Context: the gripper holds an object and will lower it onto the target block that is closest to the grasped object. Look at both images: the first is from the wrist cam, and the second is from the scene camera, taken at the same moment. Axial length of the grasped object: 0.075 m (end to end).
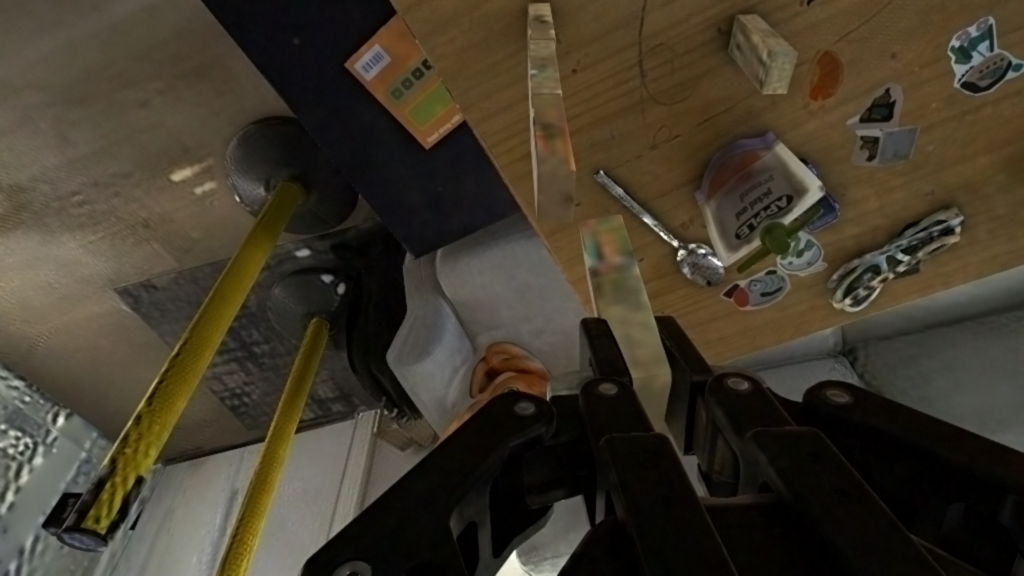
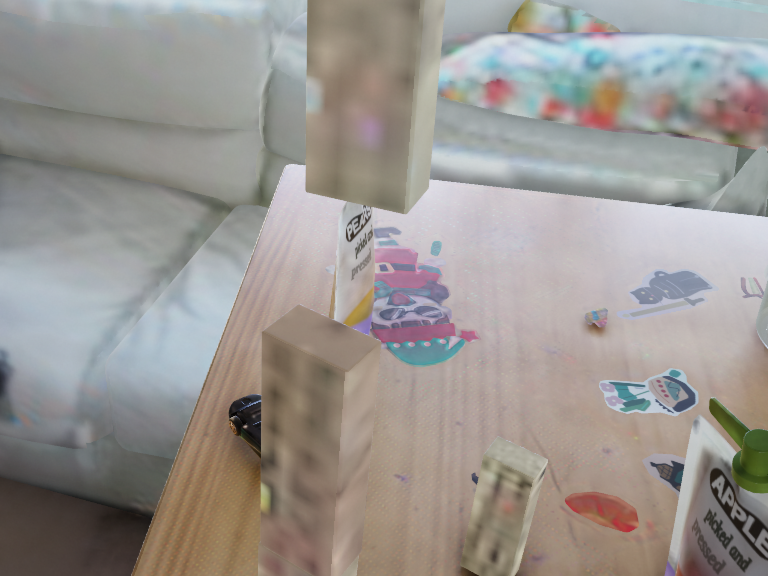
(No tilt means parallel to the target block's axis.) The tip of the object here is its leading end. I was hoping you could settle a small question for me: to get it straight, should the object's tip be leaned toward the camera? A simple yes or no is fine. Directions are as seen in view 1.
Yes

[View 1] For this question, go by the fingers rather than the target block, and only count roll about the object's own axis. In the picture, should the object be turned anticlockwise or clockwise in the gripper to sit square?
clockwise

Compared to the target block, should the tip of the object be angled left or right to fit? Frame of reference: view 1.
Right.

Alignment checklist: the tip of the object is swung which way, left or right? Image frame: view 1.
left

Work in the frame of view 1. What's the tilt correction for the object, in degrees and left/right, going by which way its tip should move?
2° right

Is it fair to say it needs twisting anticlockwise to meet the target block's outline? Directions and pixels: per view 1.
No

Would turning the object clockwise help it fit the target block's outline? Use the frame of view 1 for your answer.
Yes.

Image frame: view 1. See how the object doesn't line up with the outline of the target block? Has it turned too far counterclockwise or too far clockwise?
counterclockwise

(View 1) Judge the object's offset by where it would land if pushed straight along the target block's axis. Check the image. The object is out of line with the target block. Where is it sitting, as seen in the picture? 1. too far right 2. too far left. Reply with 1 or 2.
1
